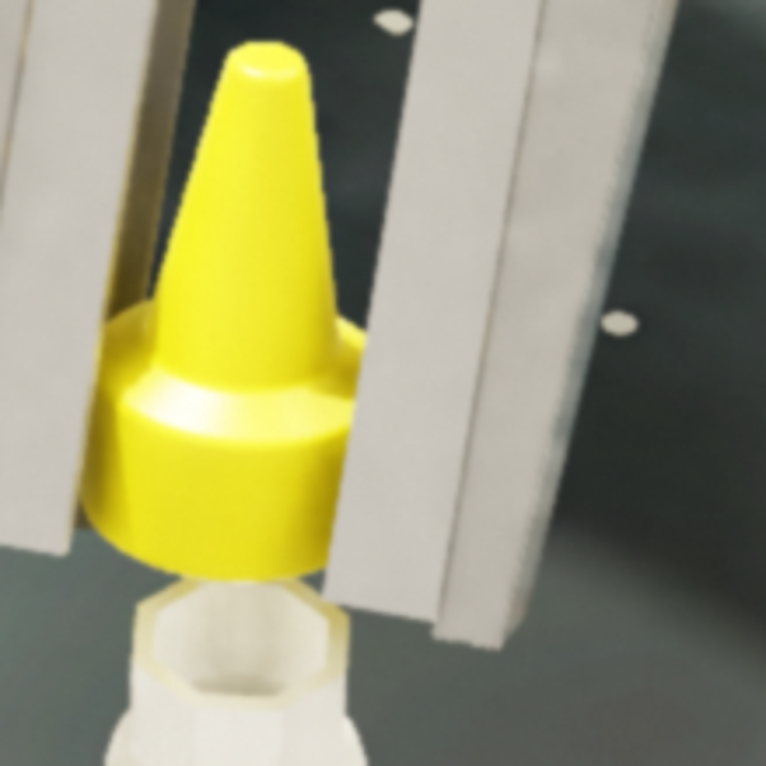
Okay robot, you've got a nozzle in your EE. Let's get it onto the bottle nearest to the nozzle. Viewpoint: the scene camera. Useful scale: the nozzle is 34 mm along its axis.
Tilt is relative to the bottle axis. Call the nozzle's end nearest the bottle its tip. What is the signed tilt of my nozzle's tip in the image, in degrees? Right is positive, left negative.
-3°

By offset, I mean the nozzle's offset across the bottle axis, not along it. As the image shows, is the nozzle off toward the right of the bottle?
No

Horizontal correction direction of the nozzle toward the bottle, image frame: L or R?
R

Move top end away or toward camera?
toward

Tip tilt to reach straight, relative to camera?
7° away from the camera.

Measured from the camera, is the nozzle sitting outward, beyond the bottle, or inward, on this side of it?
Outward

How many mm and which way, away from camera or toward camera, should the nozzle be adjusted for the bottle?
2.8 mm toward the camera.

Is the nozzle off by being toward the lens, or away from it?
Away from the lens, 2.8 mm.
